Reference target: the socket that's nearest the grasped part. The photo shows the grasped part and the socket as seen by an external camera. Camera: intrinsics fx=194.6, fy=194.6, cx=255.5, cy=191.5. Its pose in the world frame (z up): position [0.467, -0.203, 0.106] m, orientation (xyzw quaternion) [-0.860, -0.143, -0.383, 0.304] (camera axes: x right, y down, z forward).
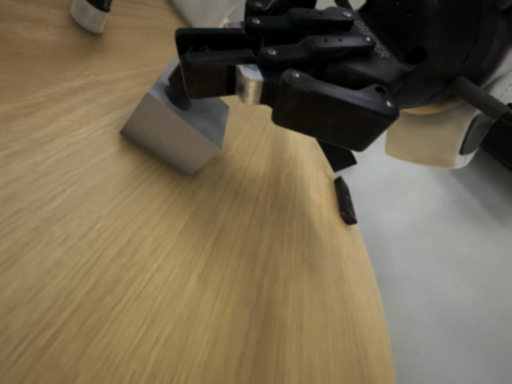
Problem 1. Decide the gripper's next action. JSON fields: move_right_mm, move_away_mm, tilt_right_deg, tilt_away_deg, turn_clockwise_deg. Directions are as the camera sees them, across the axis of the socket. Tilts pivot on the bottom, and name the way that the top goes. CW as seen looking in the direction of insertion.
{"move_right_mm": 2.9, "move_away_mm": 2.8, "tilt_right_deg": -3, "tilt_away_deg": -5, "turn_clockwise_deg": 0}
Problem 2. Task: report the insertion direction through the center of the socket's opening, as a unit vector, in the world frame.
[0.00, 0.00, -1.00]
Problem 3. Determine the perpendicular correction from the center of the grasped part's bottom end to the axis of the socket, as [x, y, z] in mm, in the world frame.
[3.1, 2.6, 0.0]
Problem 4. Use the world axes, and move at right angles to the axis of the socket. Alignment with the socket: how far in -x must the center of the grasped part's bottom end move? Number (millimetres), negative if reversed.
-3.1
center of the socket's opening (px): (179,98)
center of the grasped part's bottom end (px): (180,88)
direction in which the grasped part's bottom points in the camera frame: [-0.79, 0.44, 0.44]
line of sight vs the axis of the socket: 58°
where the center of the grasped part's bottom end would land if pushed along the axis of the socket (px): (173,96)
